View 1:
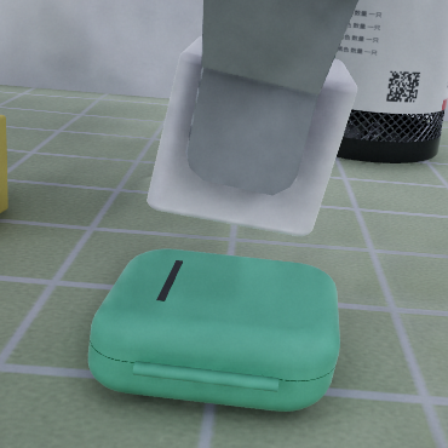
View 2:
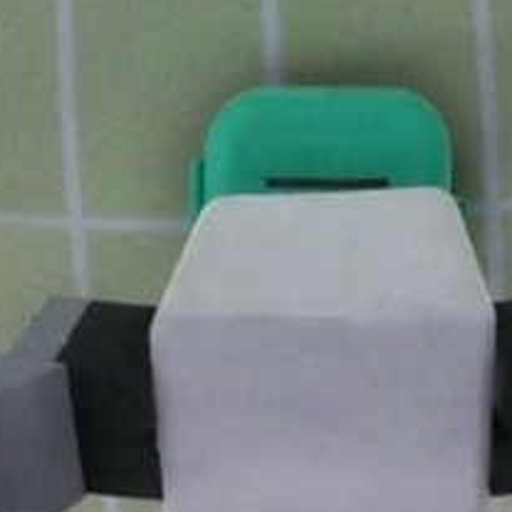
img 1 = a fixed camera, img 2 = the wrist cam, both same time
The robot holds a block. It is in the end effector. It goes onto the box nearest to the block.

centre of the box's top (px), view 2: (326, 258)
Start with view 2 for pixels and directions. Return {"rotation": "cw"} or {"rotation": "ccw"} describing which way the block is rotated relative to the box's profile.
{"rotation": "ccw"}
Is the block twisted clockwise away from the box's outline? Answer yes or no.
No
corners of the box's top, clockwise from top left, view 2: (214, 116), (440, 116), (432, 380), (214, 381)
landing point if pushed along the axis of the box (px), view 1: (226, 285)
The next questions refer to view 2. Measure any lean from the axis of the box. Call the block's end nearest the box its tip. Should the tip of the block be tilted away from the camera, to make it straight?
Yes
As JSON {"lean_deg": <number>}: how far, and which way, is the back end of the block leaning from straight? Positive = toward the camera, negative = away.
{"lean_deg": -5}
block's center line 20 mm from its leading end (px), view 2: (334, 375)
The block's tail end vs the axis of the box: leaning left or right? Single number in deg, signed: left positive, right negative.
+1
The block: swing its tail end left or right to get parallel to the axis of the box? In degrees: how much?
1 degree right
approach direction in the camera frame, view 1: [-0.09, 0.96, 0.28]
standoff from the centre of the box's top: 2.09 cm
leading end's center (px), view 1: (233, 196)
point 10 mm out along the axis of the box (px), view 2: (328, 277)
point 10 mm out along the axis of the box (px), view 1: (229, 243)
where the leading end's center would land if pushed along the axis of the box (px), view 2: (324, 258)
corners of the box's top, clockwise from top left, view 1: (143, 241), (329, 261), (333, 340), (98, 314)
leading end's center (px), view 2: (329, 302)
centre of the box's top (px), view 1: (226, 285)
